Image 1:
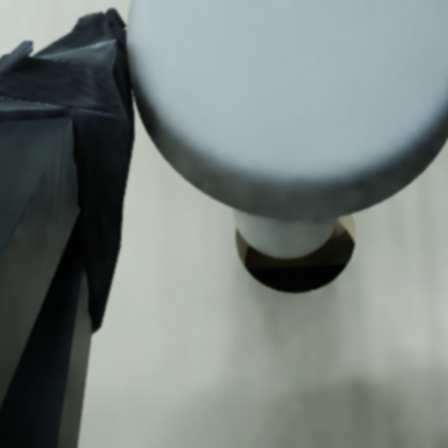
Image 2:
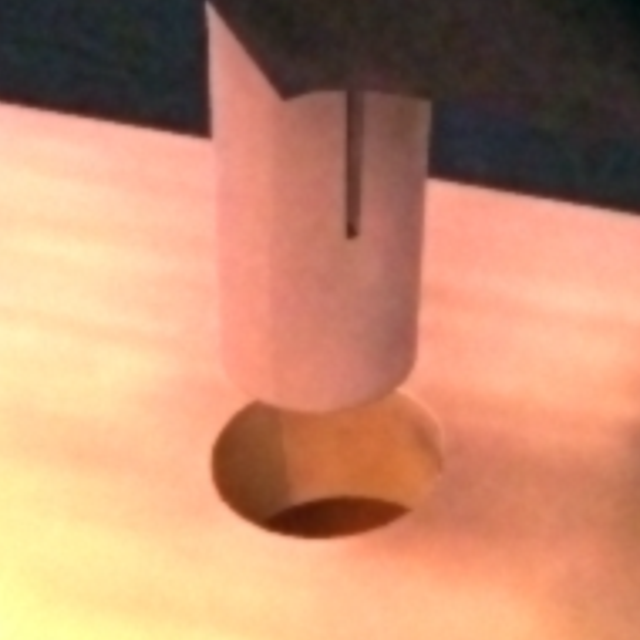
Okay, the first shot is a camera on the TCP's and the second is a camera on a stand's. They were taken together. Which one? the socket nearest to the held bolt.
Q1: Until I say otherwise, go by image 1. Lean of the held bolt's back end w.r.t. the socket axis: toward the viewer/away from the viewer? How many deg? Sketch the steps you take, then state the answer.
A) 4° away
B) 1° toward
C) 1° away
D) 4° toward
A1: Bottom at [285, 208]
50 mm back along its center line: [298, 44]
If it were straight, that would be at [246, 21]
The difference has a component of 31.0 px toward the viewer
At about 8.78 px/mm, that's 31.0 / 8.78 = 3.5 mm
Its back end leans asin(3.5 / 50) = 4° that way, so its bottom points away from the viewer
Answer: D

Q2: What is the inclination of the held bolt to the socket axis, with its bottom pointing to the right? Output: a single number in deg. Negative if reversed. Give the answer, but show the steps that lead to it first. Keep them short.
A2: Bottom at [285, 208]
50 mm back along its center line: [298, 44]
If it were straight, that would be at [246, 21]
The difference has a component of 46.8 px to the right
At about 10.04 px/mm, that's 46.8 / 10.04 = 4.7 mm
Its back end leans asin(4.7 / 50) = 5° that way, so its bottom points to the left
Answer: -5
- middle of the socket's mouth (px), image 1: [295, 234]
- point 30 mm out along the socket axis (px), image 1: [277, 143]
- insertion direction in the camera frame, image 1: [0.11, 0.50, 0.86]
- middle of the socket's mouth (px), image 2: [327, 457]
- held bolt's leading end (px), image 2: [317, 354]
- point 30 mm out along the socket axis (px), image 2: [293, 135]
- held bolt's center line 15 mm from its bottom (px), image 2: [319, 181]
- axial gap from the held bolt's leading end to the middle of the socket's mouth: 10.3 mm
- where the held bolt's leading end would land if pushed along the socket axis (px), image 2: [329, 463]
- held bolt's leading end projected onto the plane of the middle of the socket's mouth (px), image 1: [291, 236]
